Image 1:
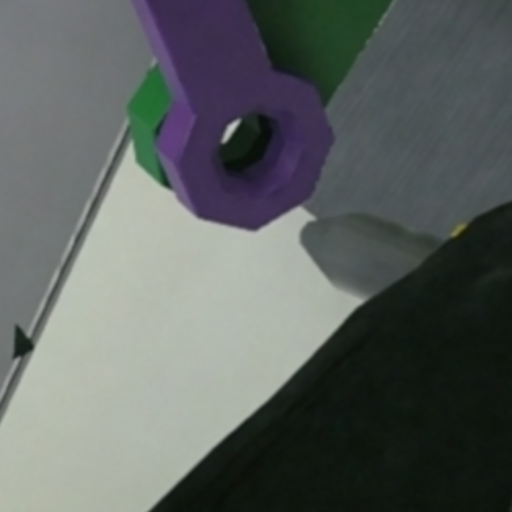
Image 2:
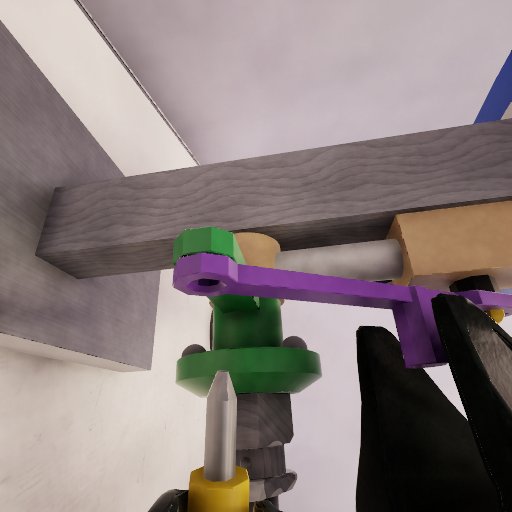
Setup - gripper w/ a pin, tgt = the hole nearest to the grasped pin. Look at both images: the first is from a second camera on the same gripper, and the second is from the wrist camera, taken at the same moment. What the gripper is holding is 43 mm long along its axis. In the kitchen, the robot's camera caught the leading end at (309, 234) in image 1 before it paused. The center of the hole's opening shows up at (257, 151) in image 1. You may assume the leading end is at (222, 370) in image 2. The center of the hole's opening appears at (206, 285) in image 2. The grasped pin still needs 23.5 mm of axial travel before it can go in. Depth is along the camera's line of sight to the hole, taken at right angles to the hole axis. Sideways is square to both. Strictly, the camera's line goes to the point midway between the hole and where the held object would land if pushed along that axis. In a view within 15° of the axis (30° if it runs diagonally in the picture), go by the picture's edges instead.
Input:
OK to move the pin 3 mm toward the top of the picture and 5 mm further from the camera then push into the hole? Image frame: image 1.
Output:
No. Tilt the pin's rear end 11 degrees toward the bottom of the picture and 4 degrees nearer to the camera, pivoting on its leading end. Then make that move, and guide it straight in.
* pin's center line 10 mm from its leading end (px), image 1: (378, 260)
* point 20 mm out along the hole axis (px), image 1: (348, 218)
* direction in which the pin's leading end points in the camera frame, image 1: [-0.67, -0.20, 0.72]
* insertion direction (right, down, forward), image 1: [-0.53, -0.33, 0.78]
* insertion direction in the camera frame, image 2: [-0.04, -0.90, 0.43]
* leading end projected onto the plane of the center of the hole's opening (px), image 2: (223, 280)
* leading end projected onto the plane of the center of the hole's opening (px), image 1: (204, 152)
